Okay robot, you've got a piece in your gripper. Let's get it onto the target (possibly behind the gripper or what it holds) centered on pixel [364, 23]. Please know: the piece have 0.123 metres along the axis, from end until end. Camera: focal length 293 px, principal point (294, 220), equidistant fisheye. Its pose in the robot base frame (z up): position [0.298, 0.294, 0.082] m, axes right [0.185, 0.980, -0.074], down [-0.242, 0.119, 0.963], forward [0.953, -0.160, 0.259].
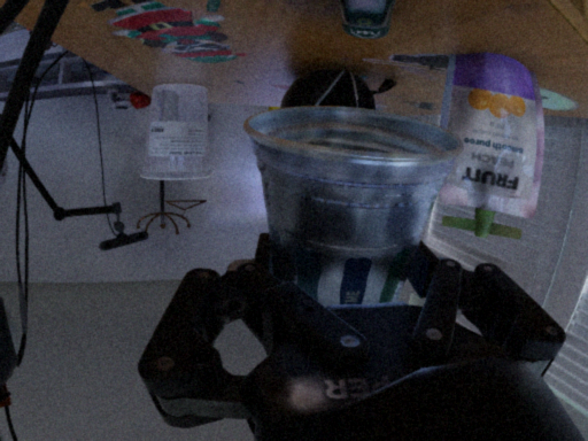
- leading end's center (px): (354, 121)
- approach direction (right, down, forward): [0.07, -0.96, -0.26]
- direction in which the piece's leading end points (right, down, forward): [0.02, -0.86, -0.51]
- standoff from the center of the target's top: 47 mm
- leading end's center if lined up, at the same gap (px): (358, 121)
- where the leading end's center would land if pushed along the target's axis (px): (360, 22)
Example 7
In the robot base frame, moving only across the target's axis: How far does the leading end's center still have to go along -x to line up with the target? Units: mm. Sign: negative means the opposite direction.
0
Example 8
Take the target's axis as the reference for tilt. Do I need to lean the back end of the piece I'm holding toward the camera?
Yes.
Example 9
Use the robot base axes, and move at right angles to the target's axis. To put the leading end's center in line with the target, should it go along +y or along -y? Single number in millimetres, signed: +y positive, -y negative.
2
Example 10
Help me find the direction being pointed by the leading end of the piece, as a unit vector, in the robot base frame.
[-0.27, 0.00, -0.96]
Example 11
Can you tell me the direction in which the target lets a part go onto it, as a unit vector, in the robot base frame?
[0.00, 0.00, -1.00]
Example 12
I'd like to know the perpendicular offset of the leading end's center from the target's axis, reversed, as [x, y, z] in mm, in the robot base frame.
[0.0, 1.7, 0.0]
